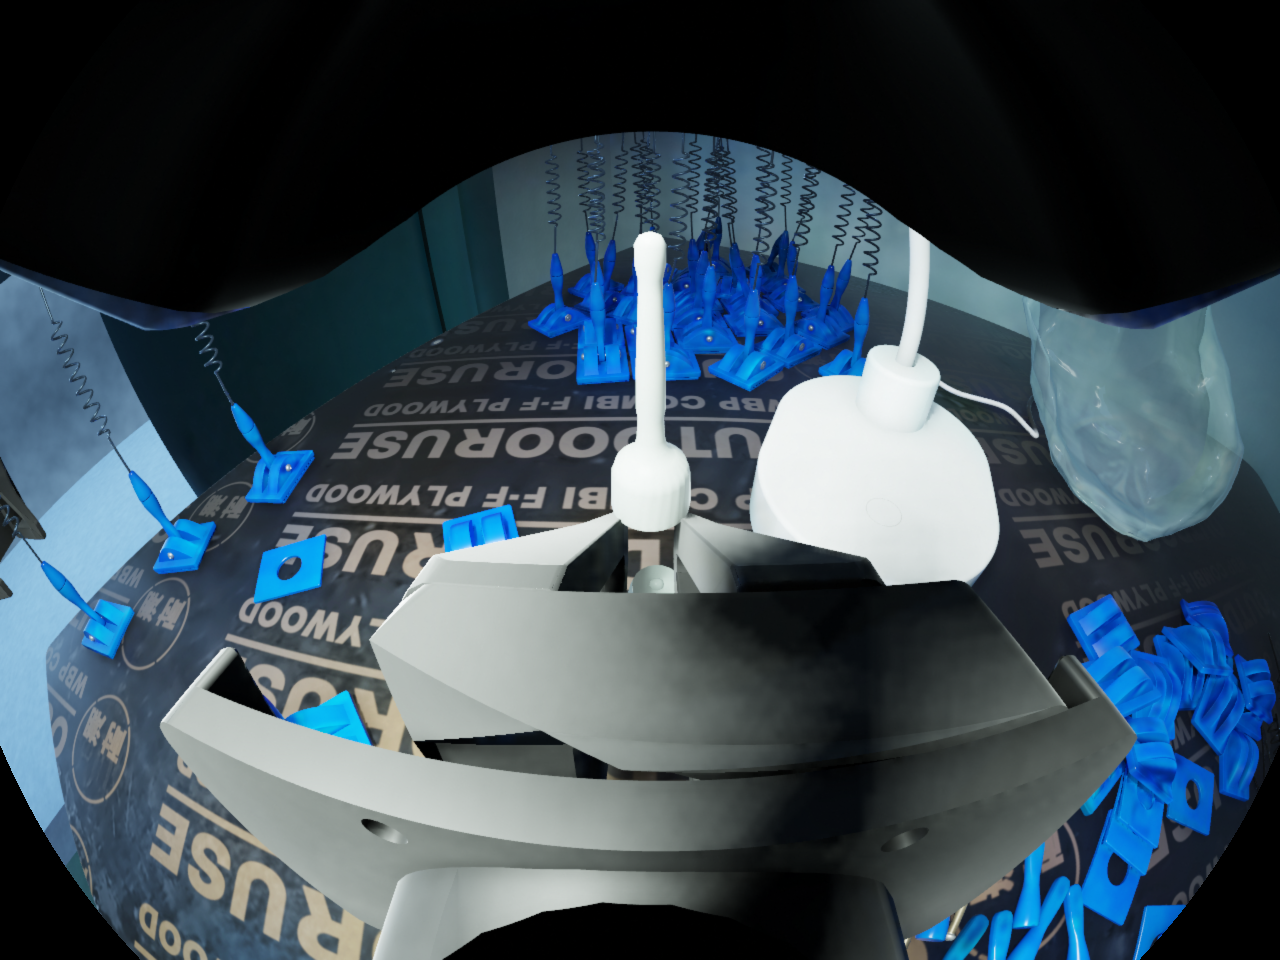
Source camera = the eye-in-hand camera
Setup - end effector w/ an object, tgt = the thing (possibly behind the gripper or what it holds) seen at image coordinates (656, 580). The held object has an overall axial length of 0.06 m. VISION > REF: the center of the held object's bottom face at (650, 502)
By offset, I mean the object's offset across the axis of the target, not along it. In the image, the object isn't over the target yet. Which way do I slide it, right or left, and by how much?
Right, 1.7 mm
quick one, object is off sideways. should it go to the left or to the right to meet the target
to the right
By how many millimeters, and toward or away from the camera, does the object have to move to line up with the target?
2.0 mm toward the camera.
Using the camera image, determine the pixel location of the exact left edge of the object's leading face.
(611, 502)
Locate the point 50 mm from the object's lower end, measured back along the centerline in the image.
(650, 292)
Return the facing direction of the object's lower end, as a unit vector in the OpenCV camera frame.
[0.01, 0.74, 0.68]
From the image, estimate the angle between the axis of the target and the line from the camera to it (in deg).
35°
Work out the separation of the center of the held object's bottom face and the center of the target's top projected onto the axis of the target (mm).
28.0 mm
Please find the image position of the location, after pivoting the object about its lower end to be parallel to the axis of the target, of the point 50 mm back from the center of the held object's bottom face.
(649, 291)
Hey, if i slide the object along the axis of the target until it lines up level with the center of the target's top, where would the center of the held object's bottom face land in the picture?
(650, 574)
